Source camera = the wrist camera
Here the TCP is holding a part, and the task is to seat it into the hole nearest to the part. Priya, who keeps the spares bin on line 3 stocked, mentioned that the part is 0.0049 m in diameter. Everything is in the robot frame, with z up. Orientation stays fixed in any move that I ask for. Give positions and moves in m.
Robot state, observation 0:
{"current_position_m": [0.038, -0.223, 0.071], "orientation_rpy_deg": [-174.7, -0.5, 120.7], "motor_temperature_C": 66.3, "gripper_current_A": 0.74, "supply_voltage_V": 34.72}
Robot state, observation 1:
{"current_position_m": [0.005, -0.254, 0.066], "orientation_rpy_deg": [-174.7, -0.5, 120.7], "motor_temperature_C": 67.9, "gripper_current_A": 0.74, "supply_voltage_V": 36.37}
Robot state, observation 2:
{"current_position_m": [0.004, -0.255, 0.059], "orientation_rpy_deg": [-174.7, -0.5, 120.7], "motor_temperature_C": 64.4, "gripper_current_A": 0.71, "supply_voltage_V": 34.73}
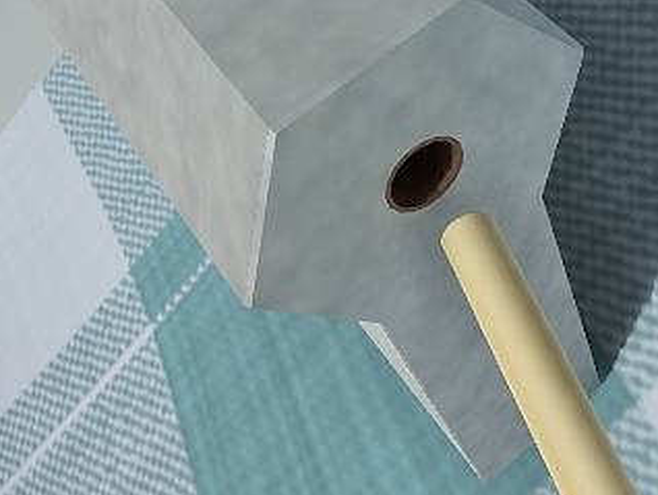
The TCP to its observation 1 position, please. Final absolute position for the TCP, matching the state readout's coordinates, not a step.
[0.005, -0.254, 0.066]
